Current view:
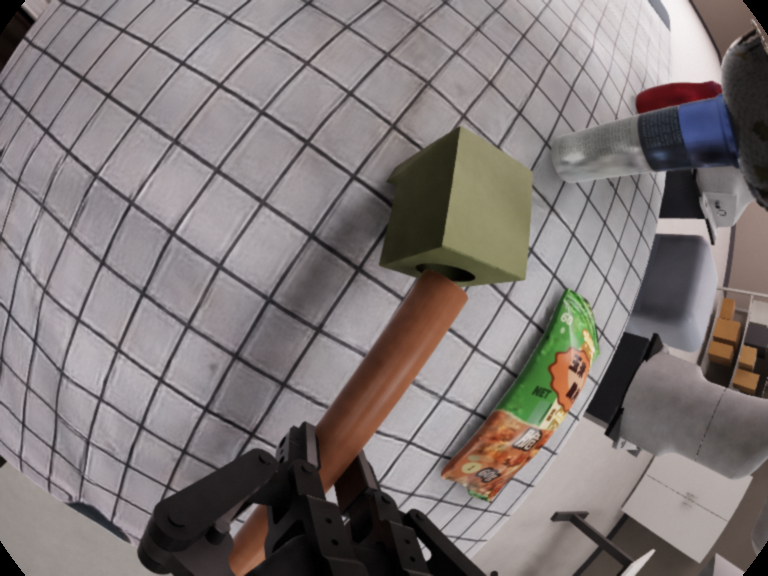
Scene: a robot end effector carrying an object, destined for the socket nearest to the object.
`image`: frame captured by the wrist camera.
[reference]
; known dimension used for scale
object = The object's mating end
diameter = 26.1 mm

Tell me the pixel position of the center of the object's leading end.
(447, 283)
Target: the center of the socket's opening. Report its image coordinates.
(445, 273)
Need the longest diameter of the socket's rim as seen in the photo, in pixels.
61 px
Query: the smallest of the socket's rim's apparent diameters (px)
15 px
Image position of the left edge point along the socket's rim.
(415, 267)
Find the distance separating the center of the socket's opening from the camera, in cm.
15.5 cm
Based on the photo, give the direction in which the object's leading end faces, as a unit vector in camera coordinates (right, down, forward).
[0.57, -0.82, 0.07]
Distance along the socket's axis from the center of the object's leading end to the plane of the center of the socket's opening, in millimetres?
4.3 mm
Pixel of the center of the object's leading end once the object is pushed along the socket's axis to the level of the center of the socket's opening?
(448, 275)
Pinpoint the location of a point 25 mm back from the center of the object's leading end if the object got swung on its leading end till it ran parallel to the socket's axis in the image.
(437, 333)
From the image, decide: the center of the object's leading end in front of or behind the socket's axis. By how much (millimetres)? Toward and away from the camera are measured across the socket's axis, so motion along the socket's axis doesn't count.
behind, 2.6 mm
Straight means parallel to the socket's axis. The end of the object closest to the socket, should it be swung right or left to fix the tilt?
It should be swung left.
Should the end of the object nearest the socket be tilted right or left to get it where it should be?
left
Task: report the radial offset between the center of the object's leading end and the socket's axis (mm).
3.2 mm
